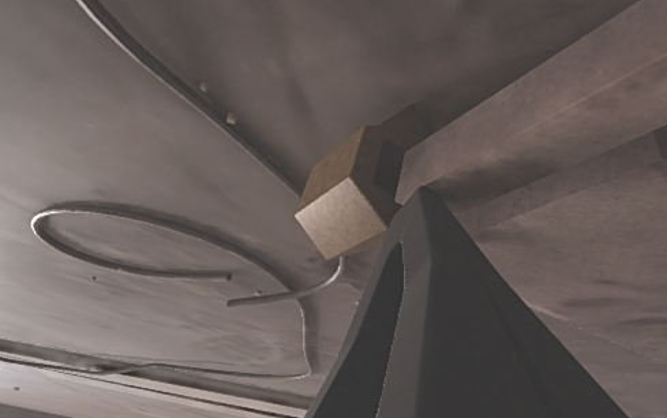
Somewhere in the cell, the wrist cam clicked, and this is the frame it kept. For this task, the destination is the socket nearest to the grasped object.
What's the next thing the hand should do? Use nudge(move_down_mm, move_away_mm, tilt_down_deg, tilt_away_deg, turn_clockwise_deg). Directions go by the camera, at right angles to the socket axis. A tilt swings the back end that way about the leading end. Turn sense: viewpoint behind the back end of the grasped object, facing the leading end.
nudge(-7.3, 4.0, -1, 2, 0)
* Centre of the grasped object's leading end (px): [421, 186]
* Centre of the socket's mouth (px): [399, 171]
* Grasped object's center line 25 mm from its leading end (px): [480, 155]
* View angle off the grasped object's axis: 41°
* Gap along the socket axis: 9.8 mm
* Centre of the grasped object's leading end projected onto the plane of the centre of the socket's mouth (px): [402, 197]
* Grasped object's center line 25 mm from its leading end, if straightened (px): [480, 153]
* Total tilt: 2°
